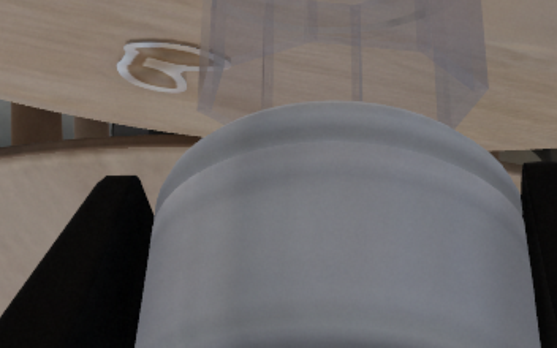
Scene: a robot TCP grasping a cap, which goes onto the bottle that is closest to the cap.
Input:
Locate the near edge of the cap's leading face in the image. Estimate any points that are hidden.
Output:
(336, 89)

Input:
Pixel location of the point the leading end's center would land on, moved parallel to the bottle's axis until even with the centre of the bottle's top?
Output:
(335, 108)

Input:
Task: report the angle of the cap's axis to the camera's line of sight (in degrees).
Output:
56 deg

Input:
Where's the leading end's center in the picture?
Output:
(336, 200)

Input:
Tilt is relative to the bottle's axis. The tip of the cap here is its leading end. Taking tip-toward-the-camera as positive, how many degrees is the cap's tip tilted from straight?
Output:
-16 degrees

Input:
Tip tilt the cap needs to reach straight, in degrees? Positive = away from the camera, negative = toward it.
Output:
-16°

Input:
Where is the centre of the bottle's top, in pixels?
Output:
(337, 100)

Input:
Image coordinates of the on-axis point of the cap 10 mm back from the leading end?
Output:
(336, 300)

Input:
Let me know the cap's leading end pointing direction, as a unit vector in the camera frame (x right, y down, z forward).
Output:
[0.09, -0.73, 0.68]

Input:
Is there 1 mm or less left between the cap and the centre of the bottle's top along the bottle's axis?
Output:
no

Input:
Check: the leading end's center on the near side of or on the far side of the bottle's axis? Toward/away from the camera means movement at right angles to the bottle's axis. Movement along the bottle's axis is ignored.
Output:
far side

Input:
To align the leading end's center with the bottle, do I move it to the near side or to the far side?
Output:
near side

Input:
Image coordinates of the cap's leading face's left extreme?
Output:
(166, 197)

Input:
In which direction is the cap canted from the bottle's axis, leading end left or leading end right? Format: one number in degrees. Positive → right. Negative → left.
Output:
1

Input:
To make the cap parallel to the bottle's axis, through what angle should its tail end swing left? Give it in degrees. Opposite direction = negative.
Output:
-1

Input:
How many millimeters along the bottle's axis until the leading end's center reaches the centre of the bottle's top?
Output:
9.1 mm
